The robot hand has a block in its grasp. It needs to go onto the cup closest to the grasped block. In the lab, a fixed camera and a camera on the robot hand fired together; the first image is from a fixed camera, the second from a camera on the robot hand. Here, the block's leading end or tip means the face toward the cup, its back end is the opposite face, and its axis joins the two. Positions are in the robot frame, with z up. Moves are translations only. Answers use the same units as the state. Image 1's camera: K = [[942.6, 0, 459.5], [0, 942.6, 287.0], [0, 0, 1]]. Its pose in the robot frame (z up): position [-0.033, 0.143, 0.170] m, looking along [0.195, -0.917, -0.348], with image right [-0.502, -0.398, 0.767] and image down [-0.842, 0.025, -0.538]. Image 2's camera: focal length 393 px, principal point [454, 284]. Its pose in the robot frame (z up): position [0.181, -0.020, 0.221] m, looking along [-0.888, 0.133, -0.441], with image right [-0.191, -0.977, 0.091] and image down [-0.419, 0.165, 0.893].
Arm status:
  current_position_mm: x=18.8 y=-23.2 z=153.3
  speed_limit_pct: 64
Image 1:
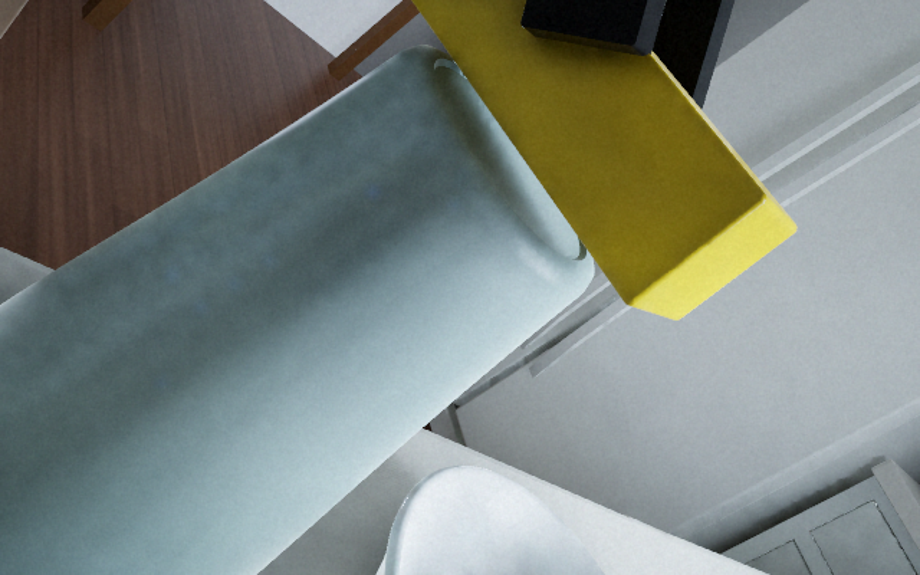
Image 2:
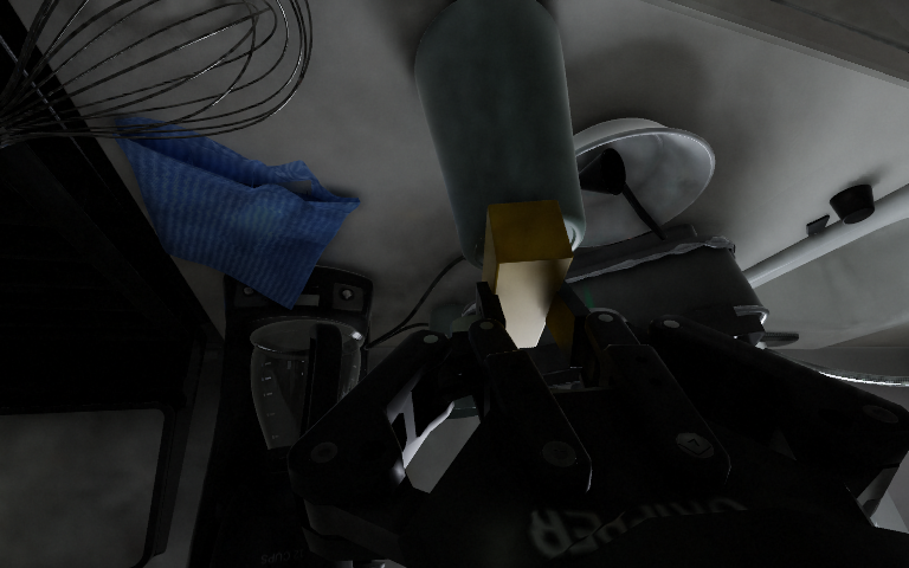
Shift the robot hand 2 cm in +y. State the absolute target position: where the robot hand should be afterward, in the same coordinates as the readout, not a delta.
x=18.8 y=-3.2 z=153.3
